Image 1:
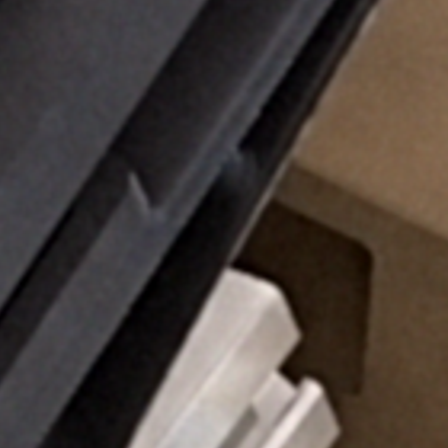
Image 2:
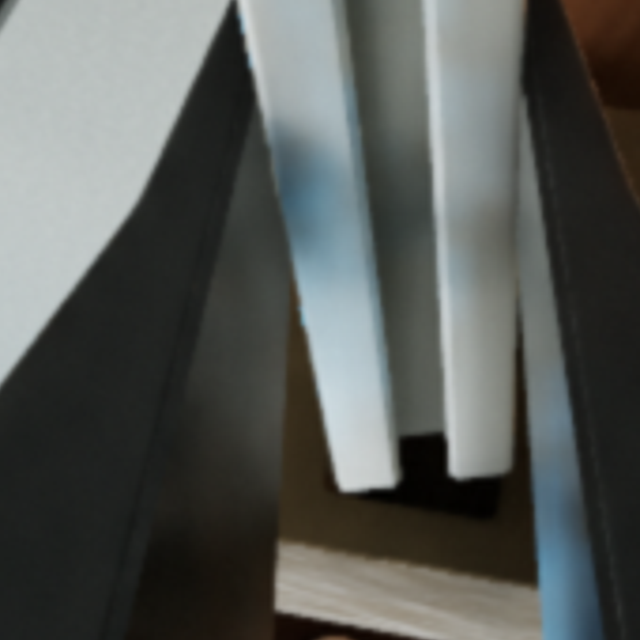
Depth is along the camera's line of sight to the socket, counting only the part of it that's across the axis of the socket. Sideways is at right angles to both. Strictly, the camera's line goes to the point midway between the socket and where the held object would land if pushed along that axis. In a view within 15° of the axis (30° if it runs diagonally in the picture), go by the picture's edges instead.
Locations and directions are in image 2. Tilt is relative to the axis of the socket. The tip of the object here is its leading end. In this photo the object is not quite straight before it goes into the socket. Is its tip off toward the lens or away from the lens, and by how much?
Toward the lens, 5°
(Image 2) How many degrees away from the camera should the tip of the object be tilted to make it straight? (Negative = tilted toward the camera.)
5°
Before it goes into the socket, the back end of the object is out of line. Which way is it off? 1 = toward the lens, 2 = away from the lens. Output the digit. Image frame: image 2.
2
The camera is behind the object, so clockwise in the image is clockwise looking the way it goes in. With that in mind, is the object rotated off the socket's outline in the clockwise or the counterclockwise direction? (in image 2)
It's rotated off in the counterclockwise direction.
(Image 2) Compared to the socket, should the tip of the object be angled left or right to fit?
Right.
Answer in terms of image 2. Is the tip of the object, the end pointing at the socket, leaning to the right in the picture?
No
